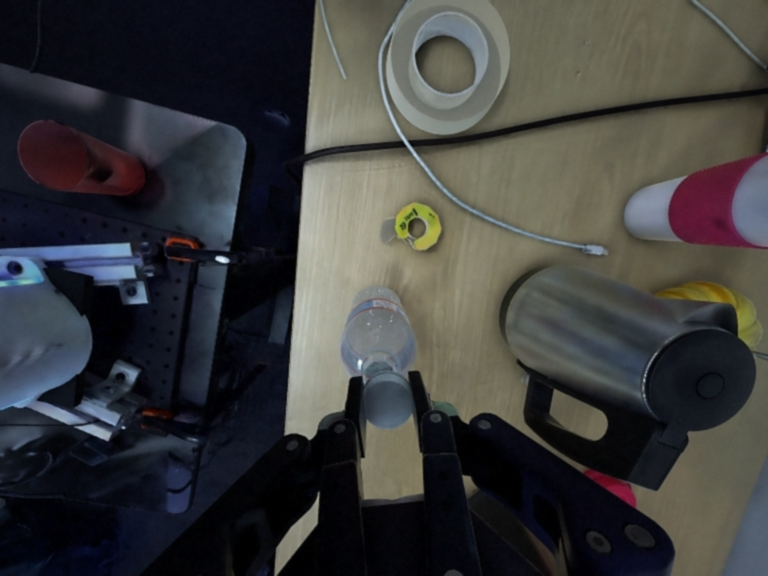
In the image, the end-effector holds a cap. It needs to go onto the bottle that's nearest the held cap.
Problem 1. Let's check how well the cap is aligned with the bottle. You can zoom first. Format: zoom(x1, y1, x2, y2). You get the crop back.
zoom(330, 330, 450, 450)
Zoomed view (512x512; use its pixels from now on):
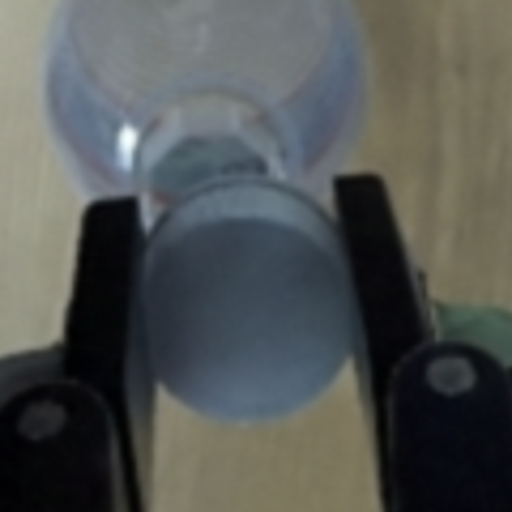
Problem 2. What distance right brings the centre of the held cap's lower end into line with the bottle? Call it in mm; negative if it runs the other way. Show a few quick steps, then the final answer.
Leading end at (244, 277), bottle at (210, 193)
Gap along the axis ≈ 26.0 mm
Pushed straight on, it lands at (236, 187)
Its miss has a component of 26.7 px right
Scale that way ≈ 6.44 px/mm
Offset = 26.7 / 6.44 = 4.1 mm
Final answer: -4.1
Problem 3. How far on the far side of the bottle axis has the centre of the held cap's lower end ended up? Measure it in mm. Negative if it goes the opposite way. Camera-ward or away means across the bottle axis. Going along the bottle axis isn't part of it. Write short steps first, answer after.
Leading end at (244, 277), bottle at (210, 193)
Gap along the axis ≈ 26.0 mm
Pushed straight on, it lands at (236, 187)
Its miss has a component of 3.6 px toward the camera
Scale that way ≈ 6.01 px/mm
Offset = 3.6 / 6.01 = 0.6 mm
Final answer: -0.6
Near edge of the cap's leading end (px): (238, 172)
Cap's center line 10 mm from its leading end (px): (246, 312)
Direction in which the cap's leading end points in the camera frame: [-0.01, -0.07, 1.00]
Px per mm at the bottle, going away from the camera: 6.0
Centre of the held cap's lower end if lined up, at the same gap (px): (214, 283)
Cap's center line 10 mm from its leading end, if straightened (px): (248, 320)
